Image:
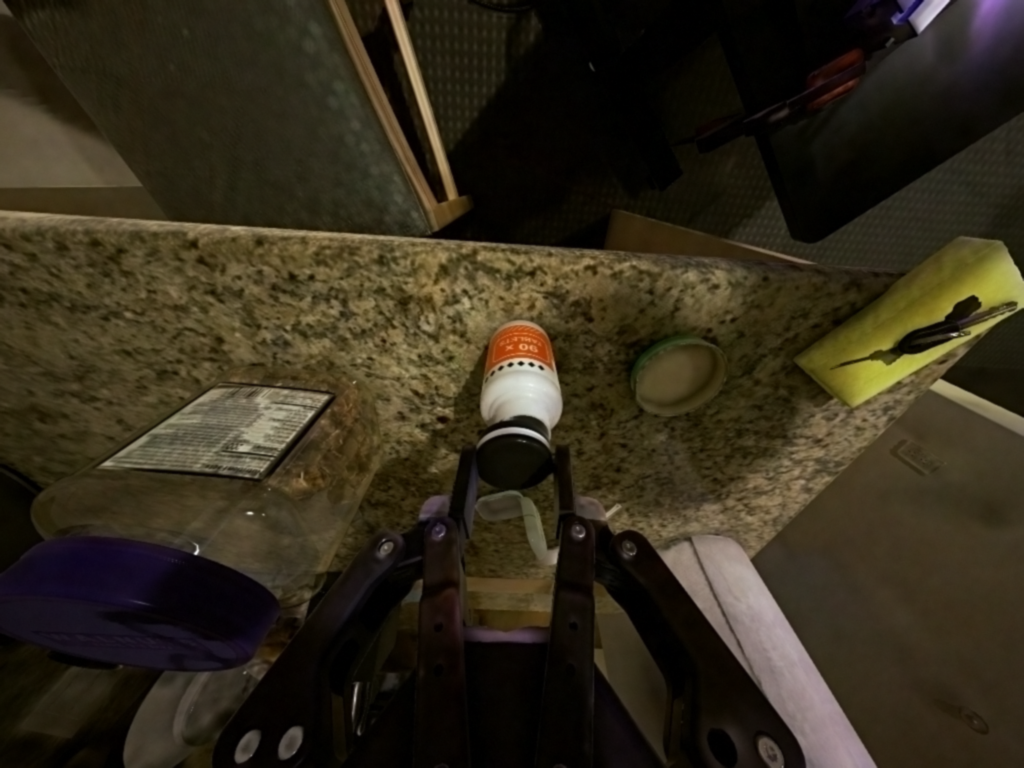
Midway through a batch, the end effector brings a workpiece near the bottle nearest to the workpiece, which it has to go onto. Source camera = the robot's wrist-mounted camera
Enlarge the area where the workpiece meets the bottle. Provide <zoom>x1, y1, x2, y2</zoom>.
<zoom>470, 400, 590, 520</zoom>
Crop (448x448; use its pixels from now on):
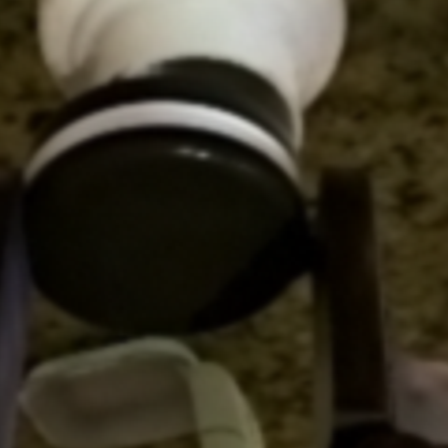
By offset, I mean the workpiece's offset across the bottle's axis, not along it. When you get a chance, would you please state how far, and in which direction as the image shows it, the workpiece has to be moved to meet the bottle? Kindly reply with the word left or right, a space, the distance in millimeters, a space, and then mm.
right 5 mm
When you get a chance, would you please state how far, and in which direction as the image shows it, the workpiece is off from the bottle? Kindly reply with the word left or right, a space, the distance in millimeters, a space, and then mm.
left 5 mm
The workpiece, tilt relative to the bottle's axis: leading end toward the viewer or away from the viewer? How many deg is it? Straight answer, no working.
Toward, 0.9°
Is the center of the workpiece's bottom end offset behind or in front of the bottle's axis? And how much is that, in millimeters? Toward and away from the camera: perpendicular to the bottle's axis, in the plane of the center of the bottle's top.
Behind, 5 mm
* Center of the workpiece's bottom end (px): x=161, y=175
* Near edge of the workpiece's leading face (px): x=160, y=72
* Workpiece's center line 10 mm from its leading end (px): x=161, y=230
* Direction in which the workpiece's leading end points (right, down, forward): [0.00, -0.58, 0.82]
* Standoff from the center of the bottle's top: 3 mm
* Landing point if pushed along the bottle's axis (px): x=162, y=159
